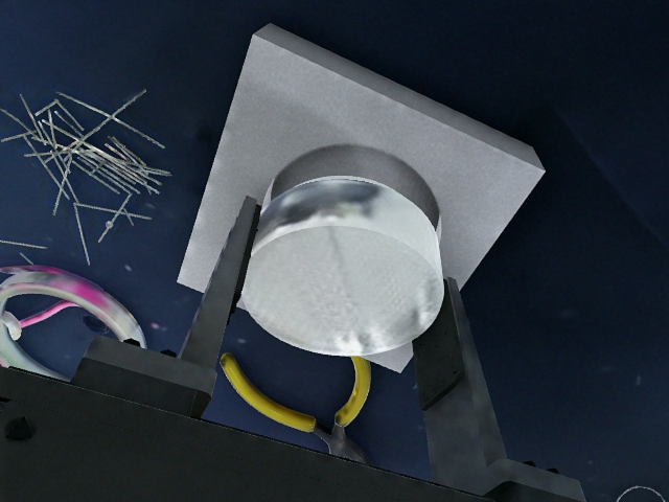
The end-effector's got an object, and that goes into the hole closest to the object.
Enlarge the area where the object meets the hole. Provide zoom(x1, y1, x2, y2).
zoom(160, 80, 530, 450)
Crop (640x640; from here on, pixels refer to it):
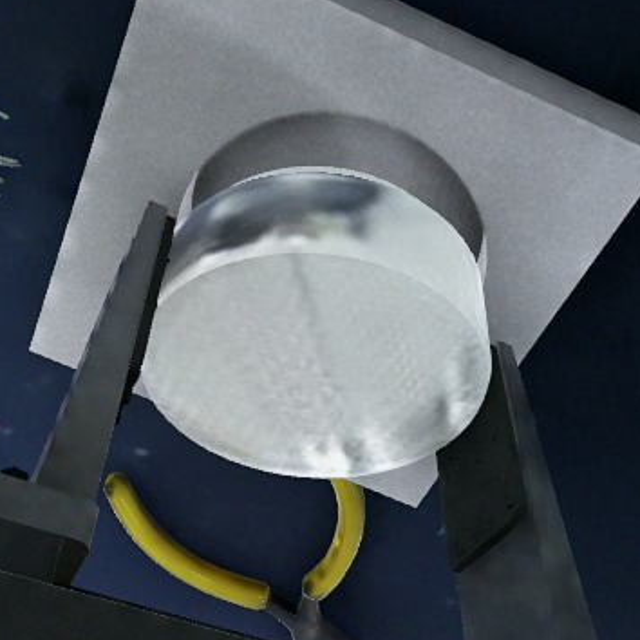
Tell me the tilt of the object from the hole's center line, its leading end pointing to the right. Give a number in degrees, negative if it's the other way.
-6
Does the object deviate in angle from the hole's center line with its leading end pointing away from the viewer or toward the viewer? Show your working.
Leading end at (318, 277)
30 mm back along its center line: (310, 381)
If it were straight, that would be at (301, 355)
The difference has a component of 26.1 px away from the viewer
At about 4.03 px/mm, that's 26.1 / 4.03 = 6.5 mm
Its back end leans asin(6.5 / 30) = 13° that way, so its leading end points toward the viewer
So: Toward
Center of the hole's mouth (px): (327, 260)
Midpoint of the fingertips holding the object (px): (314, 320)
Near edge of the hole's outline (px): (359, 114)
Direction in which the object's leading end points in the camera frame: [0.07, -0.71, 0.70]
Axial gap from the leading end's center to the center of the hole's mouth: 8.1 mm
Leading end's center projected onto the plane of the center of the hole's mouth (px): (322, 259)
